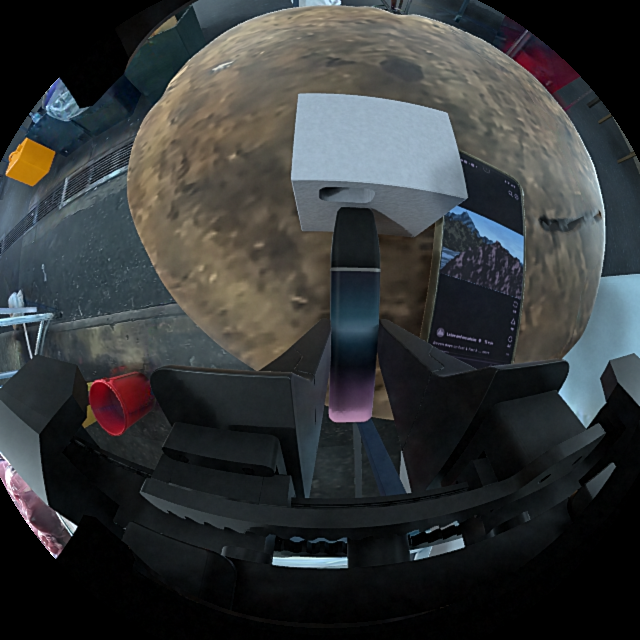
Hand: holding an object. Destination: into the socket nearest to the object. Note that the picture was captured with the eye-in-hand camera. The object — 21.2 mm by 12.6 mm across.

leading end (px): (354, 208)
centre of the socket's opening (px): (346, 195)
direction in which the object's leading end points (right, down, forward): [0.00, -0.99, -0.17]
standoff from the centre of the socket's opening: 0.8 mm
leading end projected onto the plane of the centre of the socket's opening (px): (354, 207)

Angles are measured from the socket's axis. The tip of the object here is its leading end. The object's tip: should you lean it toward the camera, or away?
away

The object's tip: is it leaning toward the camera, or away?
toward

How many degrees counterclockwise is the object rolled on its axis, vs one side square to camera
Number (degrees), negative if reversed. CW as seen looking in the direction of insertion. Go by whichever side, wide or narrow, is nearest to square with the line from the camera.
-8

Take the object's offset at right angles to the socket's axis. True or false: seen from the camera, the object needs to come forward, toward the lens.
True

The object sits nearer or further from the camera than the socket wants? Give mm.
Further, 12.0 mm.
